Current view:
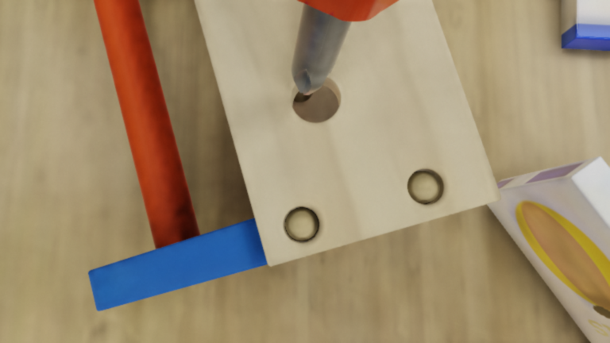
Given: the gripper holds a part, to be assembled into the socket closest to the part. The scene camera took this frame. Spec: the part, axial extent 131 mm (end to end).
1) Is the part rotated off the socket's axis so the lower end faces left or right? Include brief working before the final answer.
Lower end at [305, 88]
30 mm back along its center line: [322, 30]
If it were straight, that would be at [302, 45]
The difference has a component of 21.0 px right
At about 4.69 px/mm, that's 21.0 / 4.69 = 4.5 mm
Its top leans asin(4.5 / 30) = 9° that way, so its lower end points left
Answer: Left
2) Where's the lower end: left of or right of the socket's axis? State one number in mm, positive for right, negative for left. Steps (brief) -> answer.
Lower end at [305, 88], socket at [315, 98]
Gap along the axis ≈ 7.7 mm
Pushed straight in, it lands at [306, 96]
Its miss has a component of 9.4 px left
Scale that way ≈ 3.36 px/mm
Offset = 9.4 / 3.36 = 2.8 mm
Answer: -2.8
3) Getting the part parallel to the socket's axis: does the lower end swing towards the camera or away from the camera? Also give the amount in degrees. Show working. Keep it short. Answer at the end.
Lower end at [305, 88]
30 mm back along its center line: [322, 30]
If it were straight, that would be at [302, 45]
The difference has a component of 14.7 px away from the camera
At about 4.48 px/mm, that's 14.7 / 4.48 = 3.3 mm
Its top leans asin(3.3 / 30) = 6° that way, so its lower end points towards the camera
Answer: Away, 6°
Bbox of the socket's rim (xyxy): [291, 74, 340, 122]
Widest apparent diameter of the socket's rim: 49 px
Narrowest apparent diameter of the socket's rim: 48 px
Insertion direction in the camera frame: [0.03, 0.12, 0.99]
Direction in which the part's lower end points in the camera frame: [-0.12, 0.23, 0.97]
